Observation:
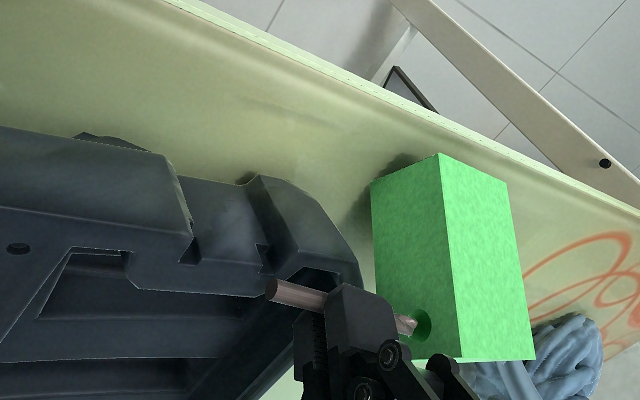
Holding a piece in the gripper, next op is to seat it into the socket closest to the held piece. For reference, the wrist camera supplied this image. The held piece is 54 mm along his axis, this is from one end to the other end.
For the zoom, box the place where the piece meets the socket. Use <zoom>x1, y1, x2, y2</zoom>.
<zoom>370, 280, 470, 380</zoom>
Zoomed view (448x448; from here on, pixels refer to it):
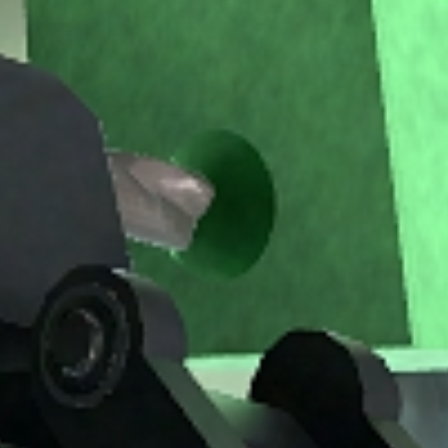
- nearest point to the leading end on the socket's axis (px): (169, 201)
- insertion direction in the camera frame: [0.76, 0.22, 0.61]
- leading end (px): (200, 212)
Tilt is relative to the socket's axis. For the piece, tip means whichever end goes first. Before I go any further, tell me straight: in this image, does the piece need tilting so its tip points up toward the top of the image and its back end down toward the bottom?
Yes
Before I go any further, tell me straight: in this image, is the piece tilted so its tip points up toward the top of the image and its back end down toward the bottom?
No
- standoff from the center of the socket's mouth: 5 mm
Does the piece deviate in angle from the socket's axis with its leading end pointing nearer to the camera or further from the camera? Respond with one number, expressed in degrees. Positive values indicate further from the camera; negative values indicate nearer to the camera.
-2
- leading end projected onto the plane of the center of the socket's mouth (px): (246, 216)
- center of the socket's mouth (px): (215, 205)
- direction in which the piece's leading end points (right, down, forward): [0.77, 0.33, 0.55]
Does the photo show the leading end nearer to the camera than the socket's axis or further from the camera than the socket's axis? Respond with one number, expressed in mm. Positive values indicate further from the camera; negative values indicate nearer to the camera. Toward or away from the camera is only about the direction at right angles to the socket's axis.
-3
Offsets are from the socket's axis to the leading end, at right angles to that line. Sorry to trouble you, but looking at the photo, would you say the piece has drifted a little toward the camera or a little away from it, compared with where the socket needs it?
toward
